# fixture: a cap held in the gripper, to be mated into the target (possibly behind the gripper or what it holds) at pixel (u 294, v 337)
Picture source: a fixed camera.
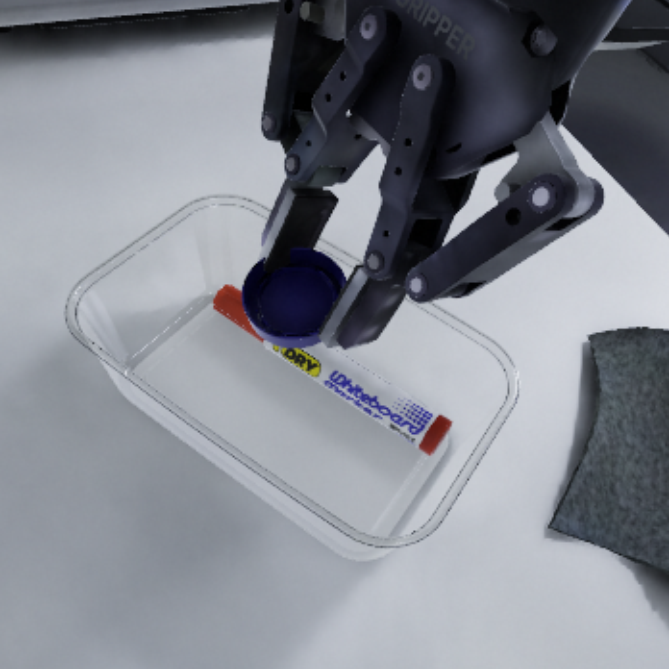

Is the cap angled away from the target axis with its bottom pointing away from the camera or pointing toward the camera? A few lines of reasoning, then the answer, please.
Bottom at (297,303)
10 mm back along its center line: (294,290)
If it were straight, that would be at (298,287)
The difference has a component of 3.4 px toward the camera
At about 1.92 px/mm, that's 3.4 / 1.92 = 1.8 mm
Its back end leans asin(1.8 / 10) = 10° that way, so its bottom points away from the camera
So: away
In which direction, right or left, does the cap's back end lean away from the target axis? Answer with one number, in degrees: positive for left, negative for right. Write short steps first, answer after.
Bottom at (297,303)
10 mm back along its center line: (294,290)
If it were straight, that would be at (298,287)
The difference has a component of 3.6 px left
At about 2.58 px/mm, that's 3.6 / 2.58 = 1.4 mm
Its back end leans asin(1.4 / 10) = 8° that way, so its bottom points right
So: 8
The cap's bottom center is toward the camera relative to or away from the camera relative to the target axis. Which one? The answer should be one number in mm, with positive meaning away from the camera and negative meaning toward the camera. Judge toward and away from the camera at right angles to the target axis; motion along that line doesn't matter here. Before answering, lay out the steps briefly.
Bottom at (297,303), target at (294,337)
Gap along the axis ≈ 13.5 mm
Pushed straight in, it lands at (295,325)
Its miss has a component of 12.7 px away from the camera
Scale that way ≈ 1.88 px/mm
Offset = 12.7 / 1.88 = 6.8 mm
So: 6.8
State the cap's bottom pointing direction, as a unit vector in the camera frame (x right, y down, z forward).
[0.02, 0.42, 0.91]
